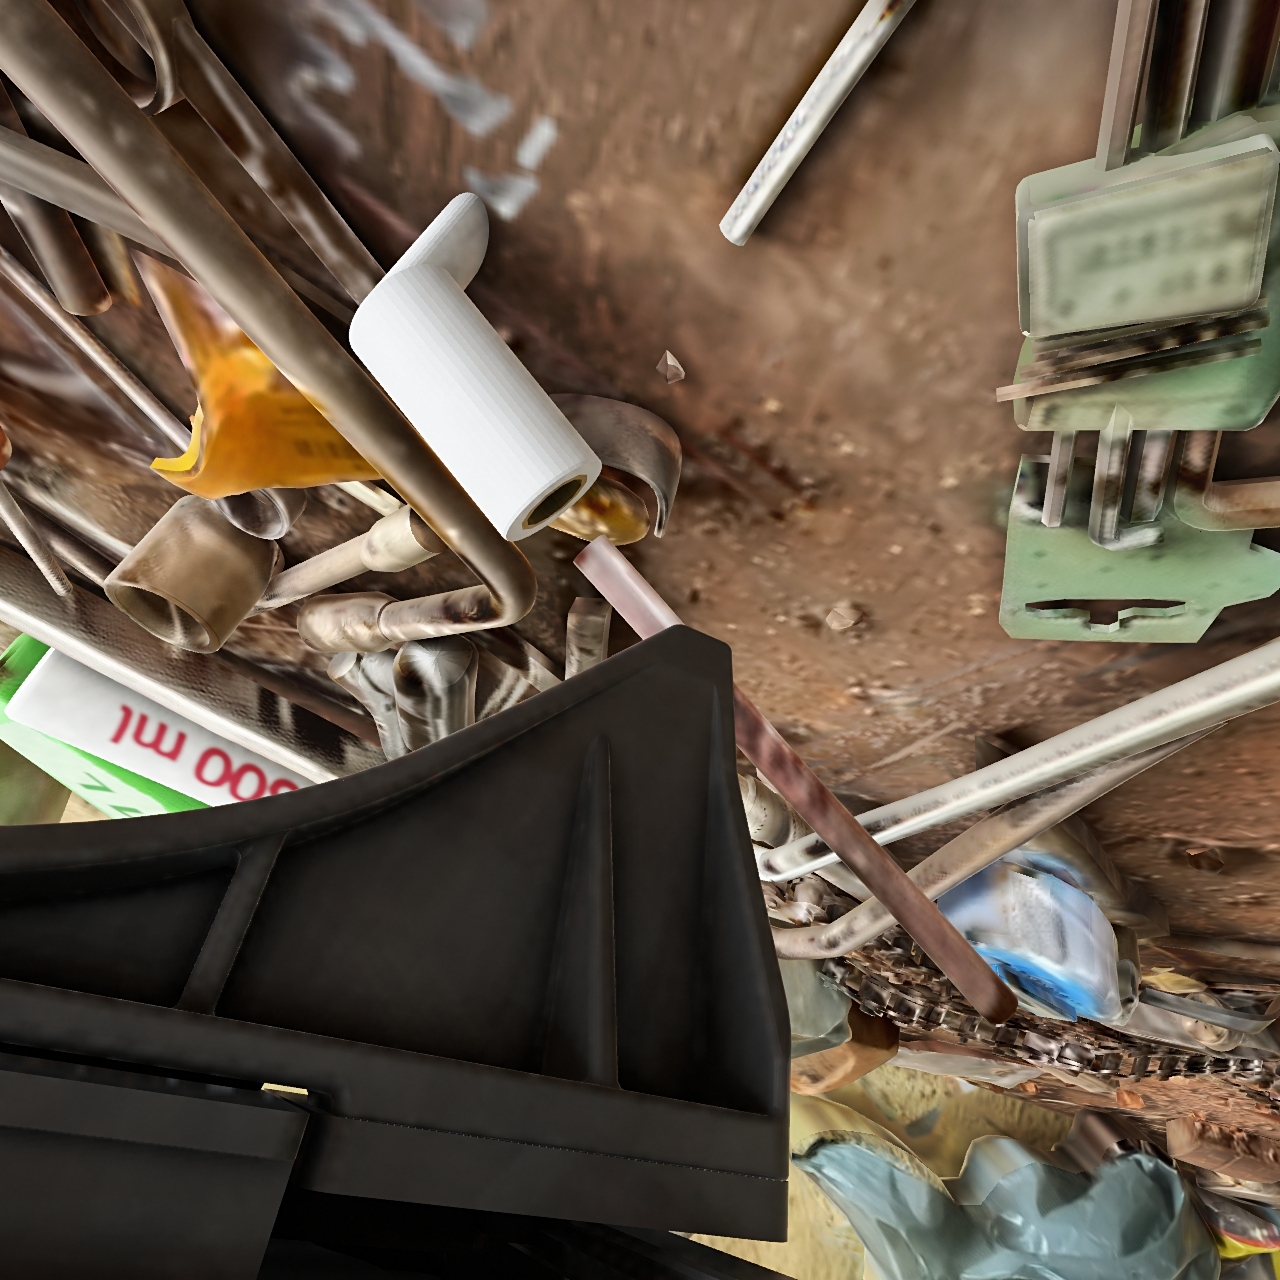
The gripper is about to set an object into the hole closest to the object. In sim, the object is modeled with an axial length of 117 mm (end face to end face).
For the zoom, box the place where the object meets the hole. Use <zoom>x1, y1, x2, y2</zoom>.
<zoom>440, 440, 700, 700</zoom>
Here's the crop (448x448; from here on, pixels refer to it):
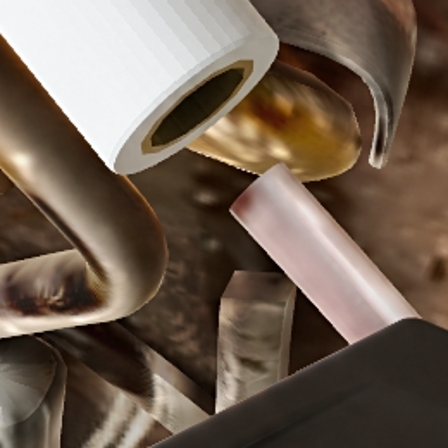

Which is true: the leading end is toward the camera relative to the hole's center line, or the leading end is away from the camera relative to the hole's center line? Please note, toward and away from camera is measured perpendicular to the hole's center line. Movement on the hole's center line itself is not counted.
Away

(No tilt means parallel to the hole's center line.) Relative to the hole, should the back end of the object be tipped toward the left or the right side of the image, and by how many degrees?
Toward the left side, 3 degrees

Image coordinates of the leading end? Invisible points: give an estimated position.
[255, 186]

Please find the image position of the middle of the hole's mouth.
[197, 107]

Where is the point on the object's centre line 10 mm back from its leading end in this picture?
[316, 254]

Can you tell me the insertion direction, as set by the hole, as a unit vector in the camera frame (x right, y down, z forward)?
[-0.63, -0.78, 0.03]

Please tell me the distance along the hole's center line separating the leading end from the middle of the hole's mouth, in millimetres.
10.1

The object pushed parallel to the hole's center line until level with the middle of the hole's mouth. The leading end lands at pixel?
[198, 115]

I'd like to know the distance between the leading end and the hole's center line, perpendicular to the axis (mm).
3.1
